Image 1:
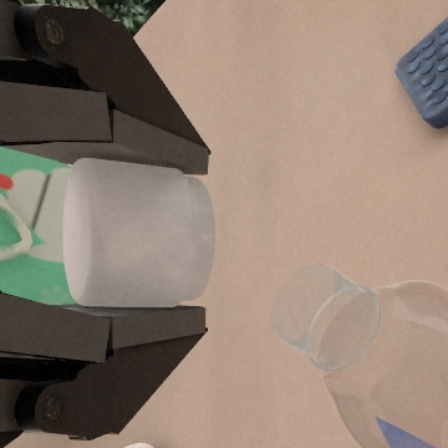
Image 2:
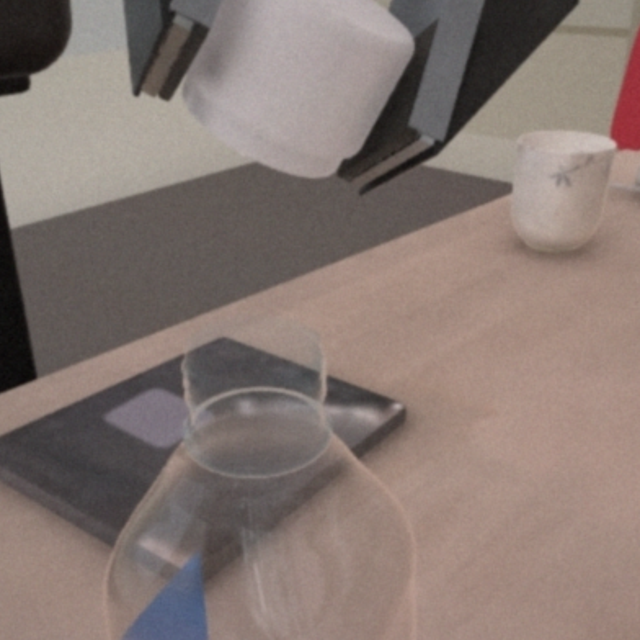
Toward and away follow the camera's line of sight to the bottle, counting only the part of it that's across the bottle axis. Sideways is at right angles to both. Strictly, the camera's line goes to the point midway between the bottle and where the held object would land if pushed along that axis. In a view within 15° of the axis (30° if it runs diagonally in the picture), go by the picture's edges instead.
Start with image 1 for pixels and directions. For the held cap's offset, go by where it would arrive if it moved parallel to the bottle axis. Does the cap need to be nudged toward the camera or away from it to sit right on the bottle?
Away from it
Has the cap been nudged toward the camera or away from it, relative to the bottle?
Toward it
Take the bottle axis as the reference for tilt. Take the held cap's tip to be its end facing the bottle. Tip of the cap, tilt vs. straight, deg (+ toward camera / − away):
3°
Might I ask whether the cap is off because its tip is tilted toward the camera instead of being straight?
Yes
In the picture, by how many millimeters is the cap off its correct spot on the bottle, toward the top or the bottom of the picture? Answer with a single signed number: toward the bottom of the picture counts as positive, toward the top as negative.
+1.8 mm
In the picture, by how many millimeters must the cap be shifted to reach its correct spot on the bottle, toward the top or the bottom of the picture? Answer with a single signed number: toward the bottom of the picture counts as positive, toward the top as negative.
-1.8 mm
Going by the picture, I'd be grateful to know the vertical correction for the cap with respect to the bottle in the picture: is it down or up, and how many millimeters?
Up, 1.8 mm
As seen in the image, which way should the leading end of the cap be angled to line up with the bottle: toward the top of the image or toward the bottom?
bottom
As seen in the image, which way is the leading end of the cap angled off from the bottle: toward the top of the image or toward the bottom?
top
